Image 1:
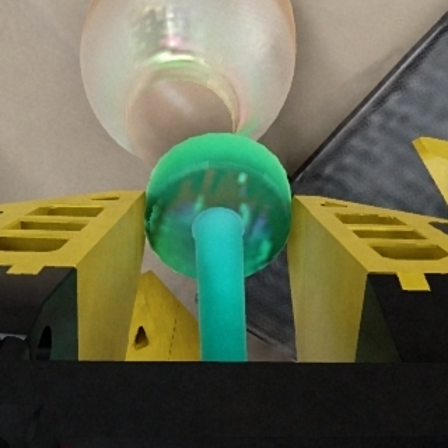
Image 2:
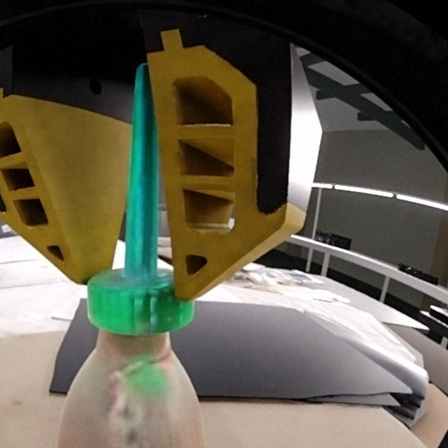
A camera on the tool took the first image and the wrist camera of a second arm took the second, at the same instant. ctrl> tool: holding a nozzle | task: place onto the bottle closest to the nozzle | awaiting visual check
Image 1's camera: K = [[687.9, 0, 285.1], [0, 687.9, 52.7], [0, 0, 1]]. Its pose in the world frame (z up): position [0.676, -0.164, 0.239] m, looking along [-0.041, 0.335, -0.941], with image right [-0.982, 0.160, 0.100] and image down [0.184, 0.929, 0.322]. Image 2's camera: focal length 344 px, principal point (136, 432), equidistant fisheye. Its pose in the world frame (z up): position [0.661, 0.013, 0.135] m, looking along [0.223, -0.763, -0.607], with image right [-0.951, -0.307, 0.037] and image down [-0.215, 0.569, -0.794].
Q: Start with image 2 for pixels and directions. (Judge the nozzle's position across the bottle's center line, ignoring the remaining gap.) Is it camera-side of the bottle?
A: Yes.
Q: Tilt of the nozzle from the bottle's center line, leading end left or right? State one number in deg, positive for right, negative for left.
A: +3
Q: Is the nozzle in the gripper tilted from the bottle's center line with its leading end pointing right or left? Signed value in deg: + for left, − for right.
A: -3
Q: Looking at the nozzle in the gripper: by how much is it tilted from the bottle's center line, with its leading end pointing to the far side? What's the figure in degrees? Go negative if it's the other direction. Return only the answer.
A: +3
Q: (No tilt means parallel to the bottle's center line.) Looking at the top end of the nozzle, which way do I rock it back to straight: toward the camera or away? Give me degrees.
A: Away from the camera, 3°
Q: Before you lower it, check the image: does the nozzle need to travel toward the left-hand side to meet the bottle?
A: Yes
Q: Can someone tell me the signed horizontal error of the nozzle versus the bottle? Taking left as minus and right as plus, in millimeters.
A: +2.0 mm
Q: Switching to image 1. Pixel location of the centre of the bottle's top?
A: (180, 129)
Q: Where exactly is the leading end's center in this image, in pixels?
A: (219, 193)
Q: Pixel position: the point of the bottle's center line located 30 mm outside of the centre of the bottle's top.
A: (173, 196)
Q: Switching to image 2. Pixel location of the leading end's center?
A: (140, 315)
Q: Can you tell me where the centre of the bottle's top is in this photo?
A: (134, 325)
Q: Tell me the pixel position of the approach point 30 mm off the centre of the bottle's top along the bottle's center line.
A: (137, 241)
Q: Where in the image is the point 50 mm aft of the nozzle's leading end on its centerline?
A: (138, 150)
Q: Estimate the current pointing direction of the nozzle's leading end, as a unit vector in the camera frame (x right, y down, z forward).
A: [0.02, 0.76, 0.65]
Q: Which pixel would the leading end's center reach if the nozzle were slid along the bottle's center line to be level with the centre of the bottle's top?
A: (139, 341)
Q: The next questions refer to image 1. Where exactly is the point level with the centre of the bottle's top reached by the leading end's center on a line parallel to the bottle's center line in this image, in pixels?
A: (218, 174)
